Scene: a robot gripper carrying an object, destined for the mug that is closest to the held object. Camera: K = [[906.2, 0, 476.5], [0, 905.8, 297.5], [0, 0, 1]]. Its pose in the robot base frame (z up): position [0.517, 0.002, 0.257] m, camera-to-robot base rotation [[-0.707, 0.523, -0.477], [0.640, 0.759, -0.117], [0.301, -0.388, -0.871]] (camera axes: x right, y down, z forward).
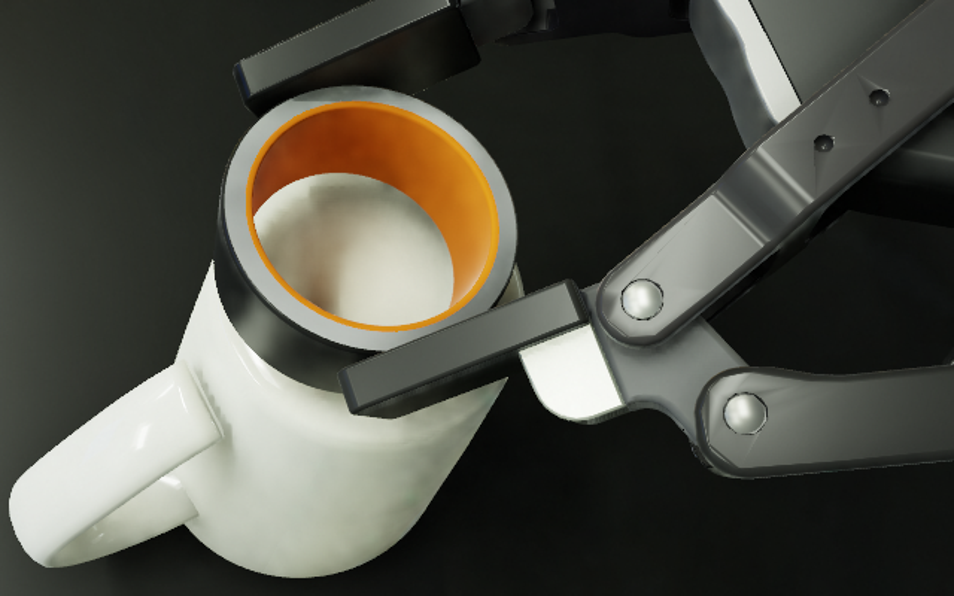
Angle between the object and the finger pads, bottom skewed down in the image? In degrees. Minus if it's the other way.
2
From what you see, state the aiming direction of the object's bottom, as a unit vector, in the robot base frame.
[0.00, 0.00, -1.00]
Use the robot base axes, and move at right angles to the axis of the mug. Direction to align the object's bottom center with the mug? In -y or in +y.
+y
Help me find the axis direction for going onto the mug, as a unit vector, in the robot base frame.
[0.00, 0.00, -1.00]
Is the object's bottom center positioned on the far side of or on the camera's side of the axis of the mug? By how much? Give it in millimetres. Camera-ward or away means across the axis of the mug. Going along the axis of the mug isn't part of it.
camera's side, 3.9 mm
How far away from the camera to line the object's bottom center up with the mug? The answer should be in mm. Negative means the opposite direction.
3.9
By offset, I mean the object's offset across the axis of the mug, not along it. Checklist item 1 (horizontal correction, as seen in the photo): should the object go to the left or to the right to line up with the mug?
Right
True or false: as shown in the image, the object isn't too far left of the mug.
False
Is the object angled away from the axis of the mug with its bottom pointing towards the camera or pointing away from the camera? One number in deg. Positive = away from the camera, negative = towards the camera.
0
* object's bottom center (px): [350, 267]
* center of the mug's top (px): [379, 285]
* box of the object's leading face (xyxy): [213, 152, 476, 395]
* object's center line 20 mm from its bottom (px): [373, 214]
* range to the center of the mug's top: 17.0 cm
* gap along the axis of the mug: 9.2 mm
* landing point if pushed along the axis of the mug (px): [341, 288]
